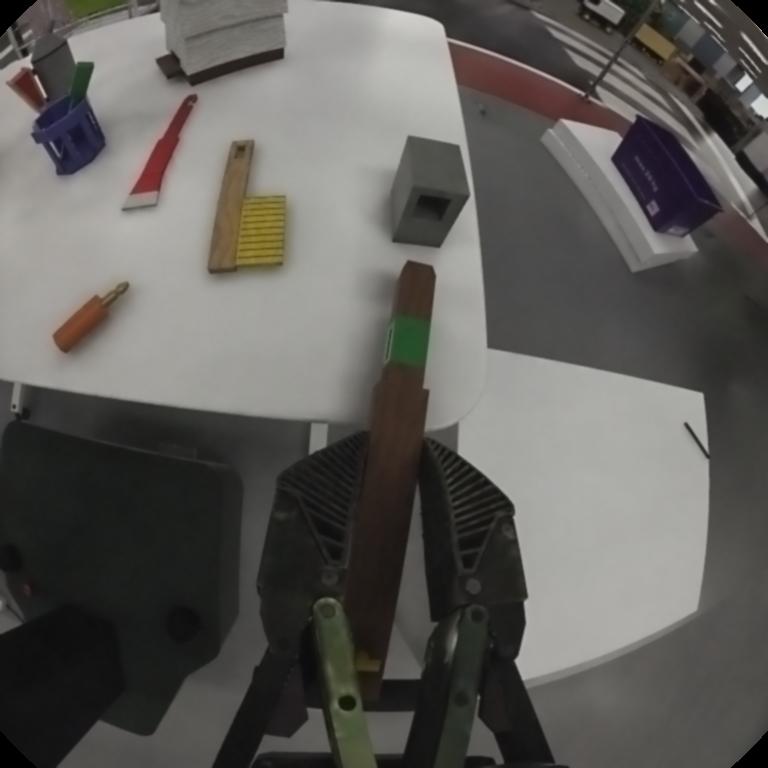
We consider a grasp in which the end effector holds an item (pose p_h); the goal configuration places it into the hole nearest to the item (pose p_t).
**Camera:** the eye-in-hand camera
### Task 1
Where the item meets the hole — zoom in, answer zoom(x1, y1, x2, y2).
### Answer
zoom(260, 120, 530, 390)
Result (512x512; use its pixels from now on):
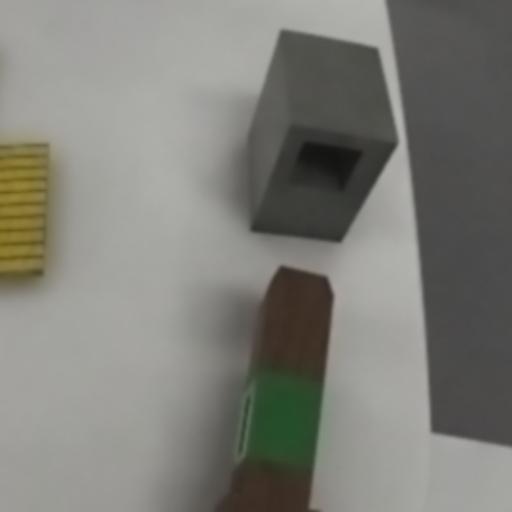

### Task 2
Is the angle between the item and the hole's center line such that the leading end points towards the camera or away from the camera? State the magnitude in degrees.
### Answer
Towards, 1°

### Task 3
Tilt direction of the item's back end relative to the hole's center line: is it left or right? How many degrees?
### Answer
Left, 9°

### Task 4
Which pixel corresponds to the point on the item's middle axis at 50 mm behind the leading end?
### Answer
(271,467)

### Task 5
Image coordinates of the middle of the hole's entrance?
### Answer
(324,167)

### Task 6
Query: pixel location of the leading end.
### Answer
(297,283)

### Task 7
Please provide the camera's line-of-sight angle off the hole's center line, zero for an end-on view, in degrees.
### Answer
48°

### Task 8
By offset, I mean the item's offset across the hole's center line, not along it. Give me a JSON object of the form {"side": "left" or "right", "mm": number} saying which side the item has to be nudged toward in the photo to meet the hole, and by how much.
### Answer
{"side": "right", "mm": 9.9}

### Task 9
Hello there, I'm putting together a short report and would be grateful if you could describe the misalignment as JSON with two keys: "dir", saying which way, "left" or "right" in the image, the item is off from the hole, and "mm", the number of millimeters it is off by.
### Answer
{"dir": "left", "mm": 9.9}

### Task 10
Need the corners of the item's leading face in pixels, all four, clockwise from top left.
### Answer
(278,263), (329,275), (313,301), (266,291)

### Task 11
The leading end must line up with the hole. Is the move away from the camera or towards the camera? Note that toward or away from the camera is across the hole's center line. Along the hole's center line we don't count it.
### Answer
Towards

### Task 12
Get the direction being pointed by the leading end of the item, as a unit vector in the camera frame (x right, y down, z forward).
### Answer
[0.15, -0.97, 0.20]

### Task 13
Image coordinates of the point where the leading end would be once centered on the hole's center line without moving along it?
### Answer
(334,268)

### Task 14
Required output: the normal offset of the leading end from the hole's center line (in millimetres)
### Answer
11.5 mm
